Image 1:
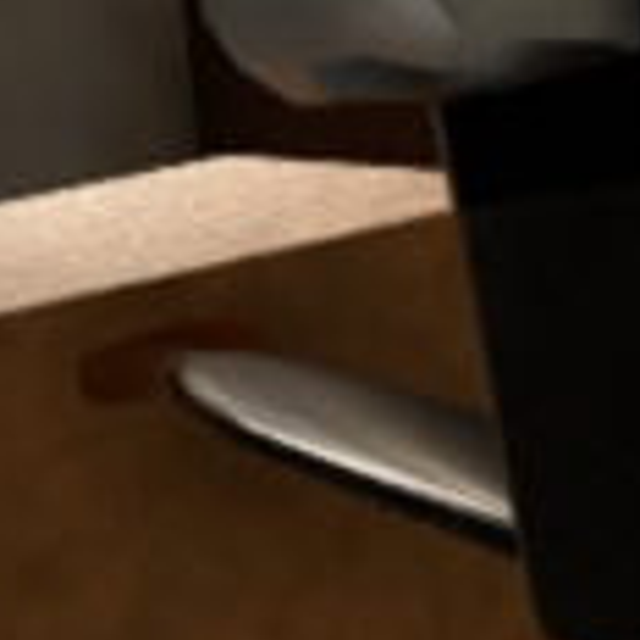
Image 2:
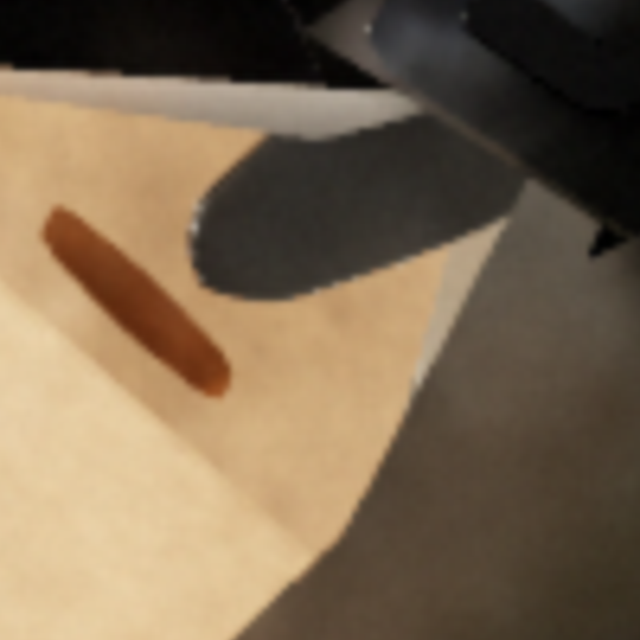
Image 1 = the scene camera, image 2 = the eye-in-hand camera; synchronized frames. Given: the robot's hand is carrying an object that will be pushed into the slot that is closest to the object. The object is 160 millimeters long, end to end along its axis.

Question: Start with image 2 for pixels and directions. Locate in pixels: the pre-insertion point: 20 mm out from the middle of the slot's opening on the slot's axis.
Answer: (389, 146)
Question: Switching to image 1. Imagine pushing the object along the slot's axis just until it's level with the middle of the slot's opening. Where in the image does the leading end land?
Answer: (165, 362)
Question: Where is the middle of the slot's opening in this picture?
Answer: (171, 361)
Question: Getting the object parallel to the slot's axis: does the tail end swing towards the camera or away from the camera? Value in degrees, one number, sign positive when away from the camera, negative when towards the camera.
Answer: 1
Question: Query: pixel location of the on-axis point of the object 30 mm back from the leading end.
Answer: (430, 455)
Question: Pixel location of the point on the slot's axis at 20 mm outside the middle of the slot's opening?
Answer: (316, 398)
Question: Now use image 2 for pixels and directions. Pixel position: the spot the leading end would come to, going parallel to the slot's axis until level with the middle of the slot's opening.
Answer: (144, 309)
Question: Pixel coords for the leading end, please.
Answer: (204, 271)
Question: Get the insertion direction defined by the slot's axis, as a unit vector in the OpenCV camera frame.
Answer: [-0.80, 0.49, 0.36]
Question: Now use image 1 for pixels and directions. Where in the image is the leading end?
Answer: (198, 370)
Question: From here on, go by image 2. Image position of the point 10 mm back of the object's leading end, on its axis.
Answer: (335, 194)
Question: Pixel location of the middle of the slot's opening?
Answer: (139, 304)
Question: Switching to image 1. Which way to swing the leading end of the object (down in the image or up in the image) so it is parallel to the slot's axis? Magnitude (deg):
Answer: Down, 3°
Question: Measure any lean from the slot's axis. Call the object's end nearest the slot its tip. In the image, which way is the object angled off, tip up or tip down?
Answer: Tip up
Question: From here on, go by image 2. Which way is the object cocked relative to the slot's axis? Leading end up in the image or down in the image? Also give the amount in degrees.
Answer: Up, 1°
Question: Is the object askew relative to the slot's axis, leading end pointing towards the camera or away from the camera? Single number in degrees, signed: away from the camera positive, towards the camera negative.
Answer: -3
